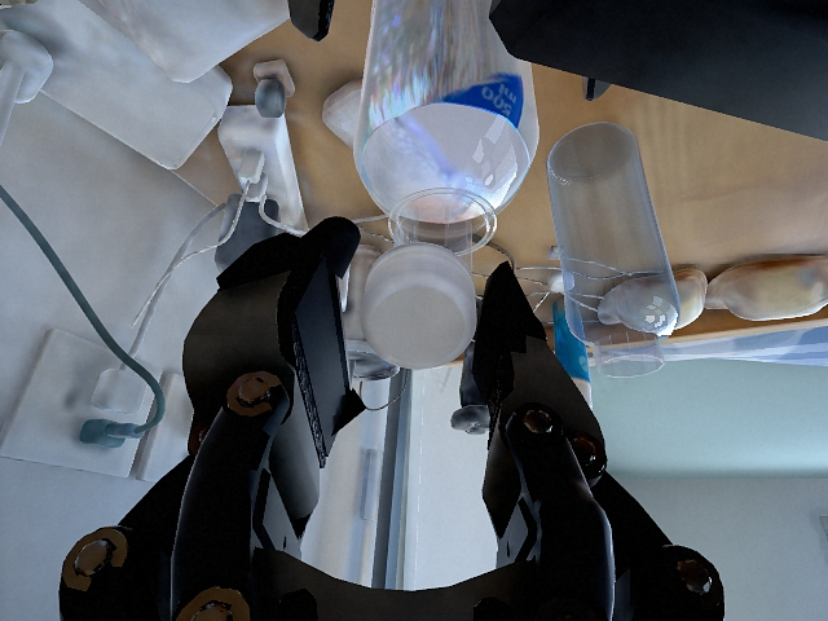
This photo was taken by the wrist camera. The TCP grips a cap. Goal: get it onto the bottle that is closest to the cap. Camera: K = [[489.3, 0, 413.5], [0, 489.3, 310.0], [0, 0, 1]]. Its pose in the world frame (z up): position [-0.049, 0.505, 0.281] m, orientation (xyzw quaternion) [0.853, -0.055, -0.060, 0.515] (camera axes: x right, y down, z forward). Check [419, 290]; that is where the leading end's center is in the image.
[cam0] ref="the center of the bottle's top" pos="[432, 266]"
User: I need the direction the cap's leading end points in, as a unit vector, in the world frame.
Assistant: [-0.08, -0.48, -0.87]
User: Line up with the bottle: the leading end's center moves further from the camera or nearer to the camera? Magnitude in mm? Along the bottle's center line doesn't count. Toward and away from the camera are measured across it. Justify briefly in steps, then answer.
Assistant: Leading end at [419, 290], bottle at [432, 266]
Gap along the axis ≈ 11.6 mm
Pushed straight on, it lands at [421, 255]
Its miss has a component of 10.9 px nearer to the camera
Scale that way ≈ 1.9 px/mm
Offset = 10.9 / 1.9 = 5.7 mm
Answer: 5.7 mm further
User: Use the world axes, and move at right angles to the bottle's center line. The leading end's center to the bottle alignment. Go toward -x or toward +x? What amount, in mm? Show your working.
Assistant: Move to the right ≈ 3.4 mm, along [0.99, -0.15, 0.00]
Move further from the camera ≈ 5.7 mm, along [-0.15, -0.99, 0.00]
x: 3.4 × 0.99 + 5.7 × -0.15 = 2.5 mm
Answer: 2.5 mm +x
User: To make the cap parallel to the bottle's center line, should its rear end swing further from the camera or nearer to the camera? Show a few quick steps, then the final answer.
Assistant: If it were straight, the cap would be seen about 60° from end-on
It's seen about 31° from end-on
Its rear end leans 60 - 31 = 29° nearer to the camera, so its leading end points further from the camera
Answer: further
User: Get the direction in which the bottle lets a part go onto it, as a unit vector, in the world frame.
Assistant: [0.00, 0.00, -1.00]
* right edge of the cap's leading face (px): [474, 292]
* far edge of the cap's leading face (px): [418, 335]
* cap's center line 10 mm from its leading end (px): [418, 310]
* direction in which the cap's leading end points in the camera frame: [0.04, -0.55, 0.84]
